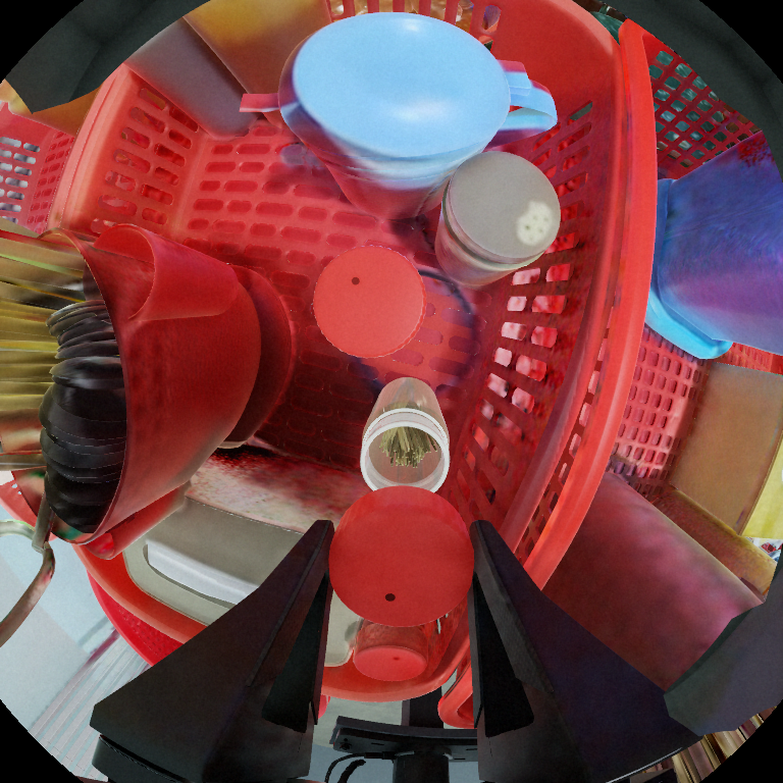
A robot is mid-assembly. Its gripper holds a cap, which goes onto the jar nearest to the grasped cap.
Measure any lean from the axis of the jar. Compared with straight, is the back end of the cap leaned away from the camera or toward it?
Toward the camera
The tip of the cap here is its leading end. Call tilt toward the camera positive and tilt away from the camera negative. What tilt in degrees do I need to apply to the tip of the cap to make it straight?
+9°
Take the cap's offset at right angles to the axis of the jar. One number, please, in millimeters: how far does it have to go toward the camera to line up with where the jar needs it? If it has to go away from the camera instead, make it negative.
+15.7 mm
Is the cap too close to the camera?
No.
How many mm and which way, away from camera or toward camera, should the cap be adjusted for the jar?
15.7 mm toward the camera.
